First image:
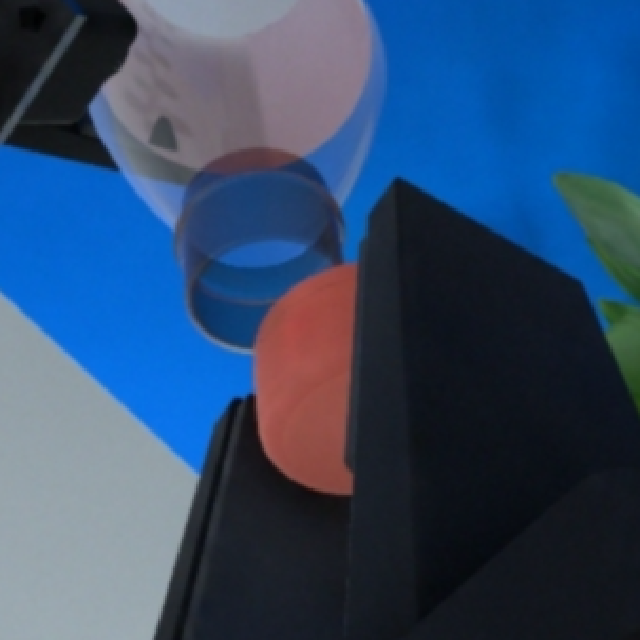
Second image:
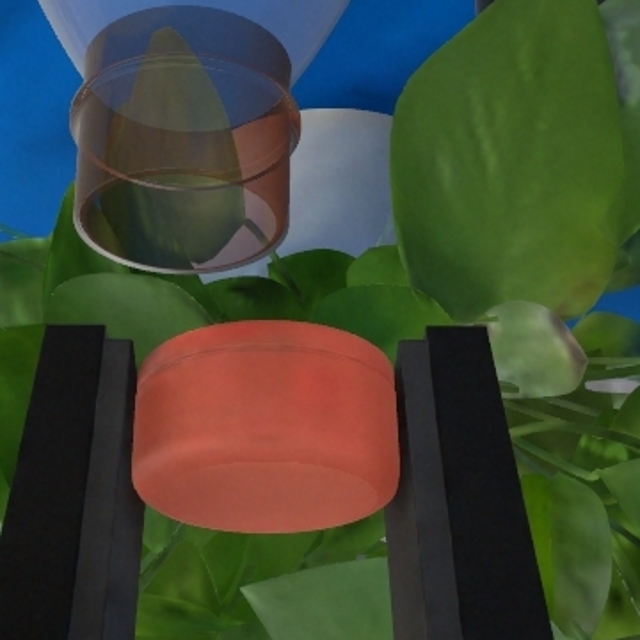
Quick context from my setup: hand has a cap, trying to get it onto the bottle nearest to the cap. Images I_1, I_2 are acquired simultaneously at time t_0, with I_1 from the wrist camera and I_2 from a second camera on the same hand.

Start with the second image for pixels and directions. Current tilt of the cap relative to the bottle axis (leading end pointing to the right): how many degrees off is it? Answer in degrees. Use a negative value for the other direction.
-1

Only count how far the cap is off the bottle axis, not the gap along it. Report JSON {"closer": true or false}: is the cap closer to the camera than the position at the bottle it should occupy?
{"closer": false}
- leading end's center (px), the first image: [362, 341]
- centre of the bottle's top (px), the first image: [268, 297]
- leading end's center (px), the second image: [265, 374]
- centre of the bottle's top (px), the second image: [181, 225]
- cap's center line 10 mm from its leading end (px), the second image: [266, 456]
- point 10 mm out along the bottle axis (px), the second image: [177, 301]
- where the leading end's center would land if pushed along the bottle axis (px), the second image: [266, 256]
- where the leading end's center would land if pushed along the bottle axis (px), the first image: [344, 266]

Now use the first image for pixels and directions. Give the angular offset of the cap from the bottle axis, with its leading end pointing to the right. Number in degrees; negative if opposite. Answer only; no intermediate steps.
0

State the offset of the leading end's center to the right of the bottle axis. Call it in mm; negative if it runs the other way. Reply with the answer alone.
12

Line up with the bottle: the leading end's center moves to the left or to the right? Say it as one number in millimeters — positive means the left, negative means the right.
12
